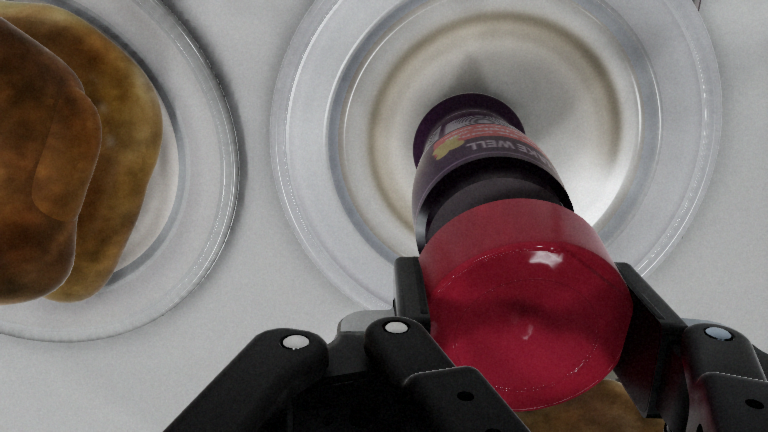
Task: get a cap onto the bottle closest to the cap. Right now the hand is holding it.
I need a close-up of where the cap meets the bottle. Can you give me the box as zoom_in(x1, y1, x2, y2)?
zoom_in(380, 110, 680, 410)
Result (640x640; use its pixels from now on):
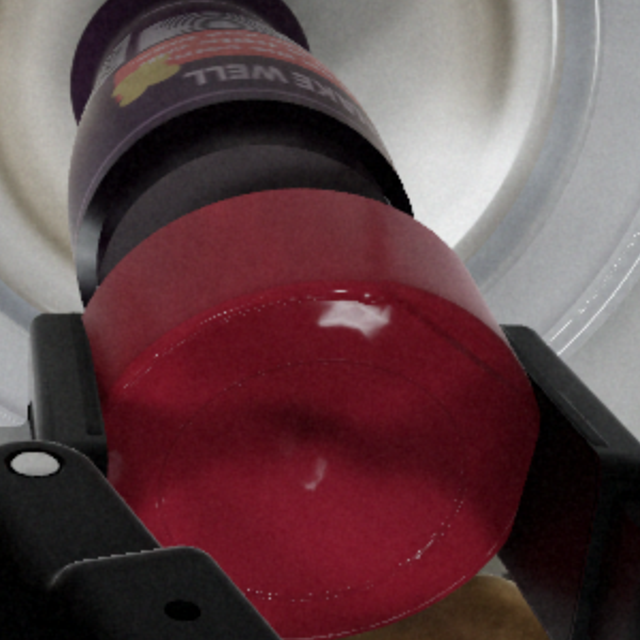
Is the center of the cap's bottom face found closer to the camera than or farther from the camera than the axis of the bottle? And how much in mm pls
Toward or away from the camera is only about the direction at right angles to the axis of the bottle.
0.2 mm farther
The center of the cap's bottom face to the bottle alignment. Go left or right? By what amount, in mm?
0.3 mm right
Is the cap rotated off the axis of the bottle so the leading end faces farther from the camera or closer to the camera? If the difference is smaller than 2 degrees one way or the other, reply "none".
Closer
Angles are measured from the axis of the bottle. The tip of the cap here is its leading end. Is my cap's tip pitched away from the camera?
No.
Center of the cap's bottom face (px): (276, 369)
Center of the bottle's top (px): (256, 296)
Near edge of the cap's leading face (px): (222, 197)
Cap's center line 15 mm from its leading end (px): (300, 450)
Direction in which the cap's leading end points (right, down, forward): [-0.01, -0.50, 0.87]
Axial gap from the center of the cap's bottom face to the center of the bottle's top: 20.9 mm
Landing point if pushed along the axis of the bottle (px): (254, 297)
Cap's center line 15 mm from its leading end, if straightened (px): (296, 432)
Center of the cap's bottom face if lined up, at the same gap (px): (279, 367)
